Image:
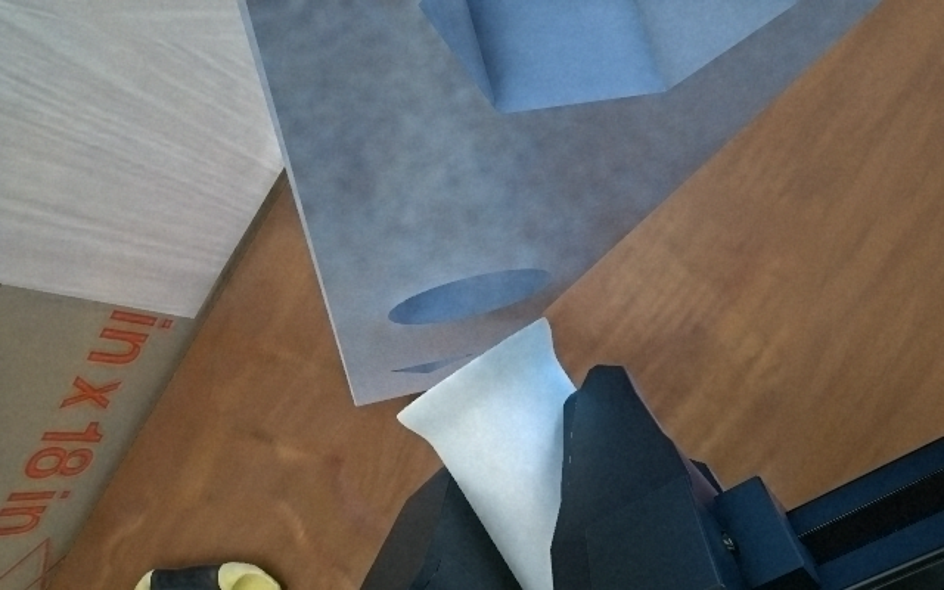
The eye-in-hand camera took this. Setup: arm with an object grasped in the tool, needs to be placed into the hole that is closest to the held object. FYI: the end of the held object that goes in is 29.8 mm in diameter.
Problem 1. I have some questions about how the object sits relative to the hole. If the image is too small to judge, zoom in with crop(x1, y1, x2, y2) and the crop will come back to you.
crop(120, 110, 600, 590)
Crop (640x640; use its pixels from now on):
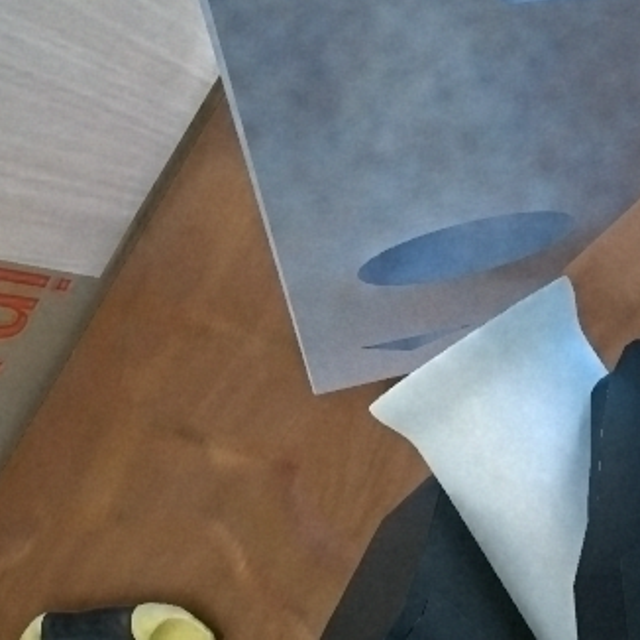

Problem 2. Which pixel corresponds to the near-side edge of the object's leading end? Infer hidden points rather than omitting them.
(468, 334)

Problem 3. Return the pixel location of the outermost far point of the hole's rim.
(472, 273)

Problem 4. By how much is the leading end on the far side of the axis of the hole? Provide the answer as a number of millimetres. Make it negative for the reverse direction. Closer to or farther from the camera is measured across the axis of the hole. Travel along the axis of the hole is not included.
-7.1

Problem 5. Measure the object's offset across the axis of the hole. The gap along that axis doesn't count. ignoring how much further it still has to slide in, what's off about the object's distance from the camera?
it's too close

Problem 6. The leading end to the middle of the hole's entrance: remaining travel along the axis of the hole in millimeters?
13.0 mm

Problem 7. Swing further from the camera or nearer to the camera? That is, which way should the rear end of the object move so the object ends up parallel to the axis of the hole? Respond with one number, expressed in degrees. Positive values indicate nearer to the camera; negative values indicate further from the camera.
4.2

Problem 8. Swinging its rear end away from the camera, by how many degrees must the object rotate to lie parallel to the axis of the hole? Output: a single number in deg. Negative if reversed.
-4.2

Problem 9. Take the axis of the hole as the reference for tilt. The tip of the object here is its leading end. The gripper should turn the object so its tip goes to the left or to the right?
So the tip goes to the right.

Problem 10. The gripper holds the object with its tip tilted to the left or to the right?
The tip is tilted to the left.

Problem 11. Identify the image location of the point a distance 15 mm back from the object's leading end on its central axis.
(535, 443)

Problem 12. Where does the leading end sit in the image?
(468, 341)

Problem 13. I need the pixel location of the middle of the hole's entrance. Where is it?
(468, 251)

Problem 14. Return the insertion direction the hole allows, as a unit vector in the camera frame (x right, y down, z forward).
[-0.24, -0.94, 0.23]

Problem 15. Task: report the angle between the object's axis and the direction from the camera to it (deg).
87.3°
